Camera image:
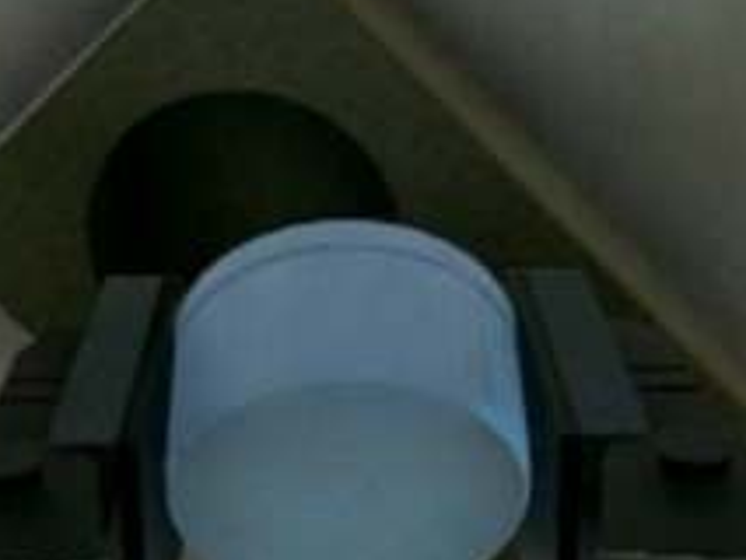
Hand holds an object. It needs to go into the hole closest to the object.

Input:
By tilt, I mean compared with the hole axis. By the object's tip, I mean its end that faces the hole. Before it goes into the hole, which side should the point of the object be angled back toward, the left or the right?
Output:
It should be angled back toward the right.
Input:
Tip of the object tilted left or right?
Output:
Left
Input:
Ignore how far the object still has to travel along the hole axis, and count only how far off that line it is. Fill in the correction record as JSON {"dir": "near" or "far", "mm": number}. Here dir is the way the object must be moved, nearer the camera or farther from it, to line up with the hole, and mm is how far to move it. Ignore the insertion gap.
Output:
{"dir": "far", "mm": 3.9}
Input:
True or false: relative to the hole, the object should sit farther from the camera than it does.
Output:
True
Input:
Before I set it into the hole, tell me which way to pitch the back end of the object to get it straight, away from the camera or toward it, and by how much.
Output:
Toward the camera by 16.9°
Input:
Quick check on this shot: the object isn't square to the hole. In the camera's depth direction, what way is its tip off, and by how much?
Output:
Toward the camera, 16.9°
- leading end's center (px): (345, 345)
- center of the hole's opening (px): (242, 240)
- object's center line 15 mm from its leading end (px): (347, 476)
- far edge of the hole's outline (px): (205, 374)
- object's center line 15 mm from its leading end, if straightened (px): (327, 429)
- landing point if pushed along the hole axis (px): (367, 241)
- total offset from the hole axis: 12.8 mm
